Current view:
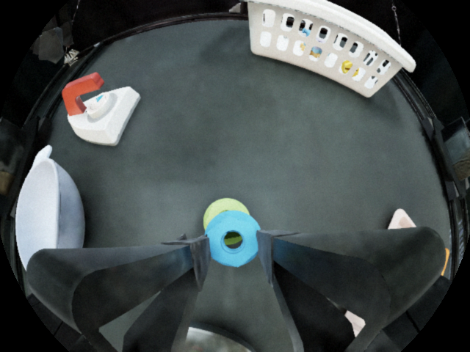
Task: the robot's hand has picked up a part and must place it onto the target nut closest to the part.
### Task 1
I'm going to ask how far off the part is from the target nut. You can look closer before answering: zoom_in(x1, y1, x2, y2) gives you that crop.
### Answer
zoom_in(150, 160, 270, 280)
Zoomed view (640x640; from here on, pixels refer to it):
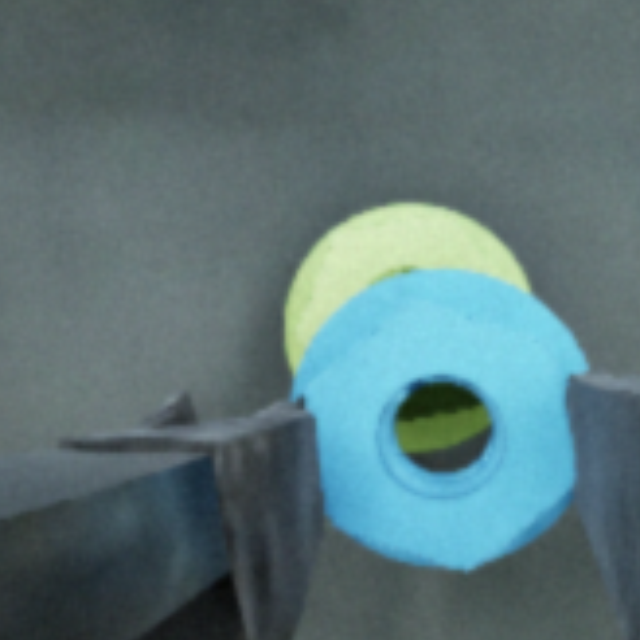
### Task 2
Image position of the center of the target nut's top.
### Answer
[408, 318]
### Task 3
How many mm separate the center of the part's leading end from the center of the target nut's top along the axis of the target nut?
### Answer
Unclear when looking along the axis: about 0 to 10 mm. A look from the side would help.
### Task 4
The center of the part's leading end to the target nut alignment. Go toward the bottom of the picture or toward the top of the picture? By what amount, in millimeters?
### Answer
12.4 mm up
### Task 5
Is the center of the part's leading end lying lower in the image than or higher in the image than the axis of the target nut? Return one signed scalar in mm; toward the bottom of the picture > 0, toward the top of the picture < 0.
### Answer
12.4
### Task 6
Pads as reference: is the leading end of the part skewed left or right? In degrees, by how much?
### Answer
0.2° left
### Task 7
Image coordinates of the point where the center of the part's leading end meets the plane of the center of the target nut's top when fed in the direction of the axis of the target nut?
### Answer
[442, 419]
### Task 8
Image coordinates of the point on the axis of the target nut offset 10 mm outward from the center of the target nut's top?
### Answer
[407, 308]
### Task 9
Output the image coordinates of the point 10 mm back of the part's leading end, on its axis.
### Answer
[441, 433]
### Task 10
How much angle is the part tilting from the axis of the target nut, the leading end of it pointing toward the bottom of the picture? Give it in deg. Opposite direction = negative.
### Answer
-7.5
